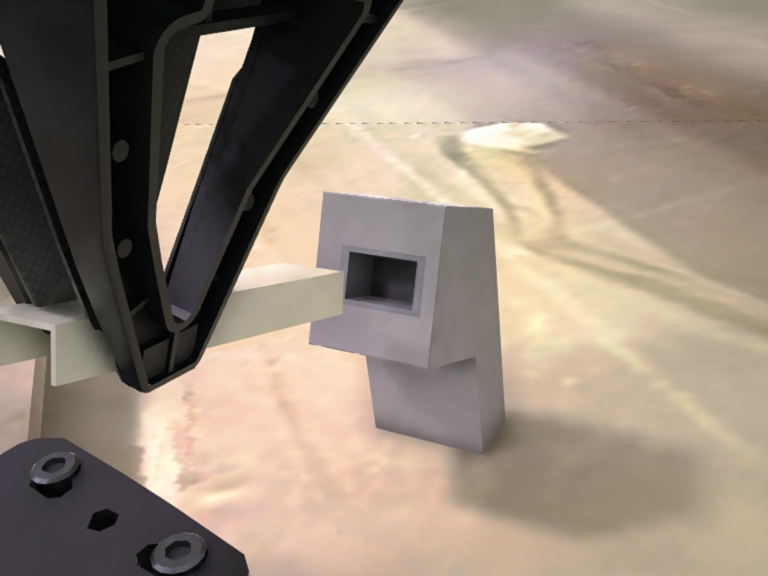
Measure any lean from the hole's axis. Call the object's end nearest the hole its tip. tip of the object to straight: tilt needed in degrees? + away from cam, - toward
+2.3°
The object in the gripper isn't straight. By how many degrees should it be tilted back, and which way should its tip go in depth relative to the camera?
2.3°, tip away from the camera
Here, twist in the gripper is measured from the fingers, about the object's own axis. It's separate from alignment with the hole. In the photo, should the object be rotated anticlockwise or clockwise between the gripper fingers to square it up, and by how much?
It should be rotated 13.4° clockwise between the fingers.
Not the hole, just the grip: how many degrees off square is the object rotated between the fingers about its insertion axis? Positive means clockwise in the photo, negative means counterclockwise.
-13.4°
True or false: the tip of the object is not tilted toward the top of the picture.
False
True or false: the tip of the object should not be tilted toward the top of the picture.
True
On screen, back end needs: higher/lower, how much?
Higher, 3.7°
